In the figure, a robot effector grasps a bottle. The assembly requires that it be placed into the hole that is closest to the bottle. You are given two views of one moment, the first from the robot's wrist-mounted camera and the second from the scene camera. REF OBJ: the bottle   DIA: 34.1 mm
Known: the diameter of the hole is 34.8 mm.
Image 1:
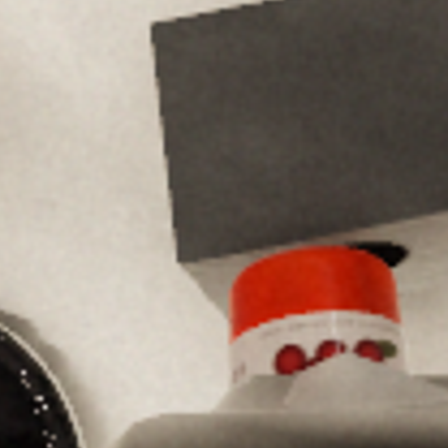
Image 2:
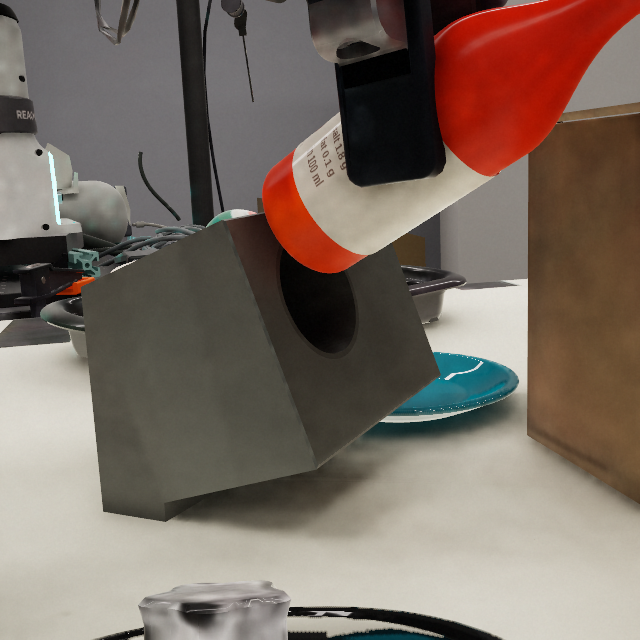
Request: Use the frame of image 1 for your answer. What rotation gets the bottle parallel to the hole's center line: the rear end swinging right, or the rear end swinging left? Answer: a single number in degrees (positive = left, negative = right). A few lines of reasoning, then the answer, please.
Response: Leading end at (311, 276)
10 mm back along its center line: (315, 323)
If it were straight, that would be at (319, 325)
The difference has a component of 3.7 px left
At about 5.08 px/mm, that's 3.7 / 5.08 = 0.7 mm
Its rear end leans asin(0.7 / 10) = 4° that way, so its leading end points right
Answer: -4
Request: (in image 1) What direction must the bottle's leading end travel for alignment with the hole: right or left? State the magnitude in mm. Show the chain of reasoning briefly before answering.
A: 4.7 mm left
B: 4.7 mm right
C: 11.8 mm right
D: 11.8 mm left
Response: Leading end at (311, 276), hole at (332, 268)
Gap along the axis ≈ 5.7 mm
Pushed straight in, it lands at (306, 248)
Its miss has a component of 22.1 px left
Scale that way ≈ 4.66 px/mm
Offset = 22.1 / 4.66 = 4.7 mm
Answer: B
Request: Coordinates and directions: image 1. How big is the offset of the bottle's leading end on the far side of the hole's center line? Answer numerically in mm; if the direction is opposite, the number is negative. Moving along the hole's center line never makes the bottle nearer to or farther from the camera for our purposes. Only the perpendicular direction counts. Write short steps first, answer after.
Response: Image 1: leading end at (311, 276), hole at (332, 268)
Image 2: leading end at (303, 223), hole at (319, 293)
Let g be the gap along the axis, d the offset away from image 1's camera, and s the offset to the right in image 1
s ≈ -4.7 mm
In image 1 it looks 0.7 mm out along the axis: 0.97 g + 0.25 d = 0.7
In image 2 it looks -19.2 mm across the axis (down is positive): 1.0 d + 0.02 s = -19.2
Solving: g = 5.6 mm, d = -19.1 mm
Answer: -19.1
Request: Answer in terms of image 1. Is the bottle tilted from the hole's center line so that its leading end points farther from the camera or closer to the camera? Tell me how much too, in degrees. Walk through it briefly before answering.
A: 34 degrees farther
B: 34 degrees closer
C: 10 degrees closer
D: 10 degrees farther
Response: If it were straight, the bottle would be seen about 76° from end-on
It's seen about 66° from end-on
Its rear end leans 76 - 66 = 10° closer to the camera, so its leading end points farther from the camera
Answer: D
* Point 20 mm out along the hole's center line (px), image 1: (349, 358)
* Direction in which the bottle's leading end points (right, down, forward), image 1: [-0.10, -0.82, 0.57]
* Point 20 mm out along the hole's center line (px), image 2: (379, 271)
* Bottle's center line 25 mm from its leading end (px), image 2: (370, 175)
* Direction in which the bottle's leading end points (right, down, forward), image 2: [-0.69, 0.41, 0.60]
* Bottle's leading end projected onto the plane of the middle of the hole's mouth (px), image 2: (287, 230)
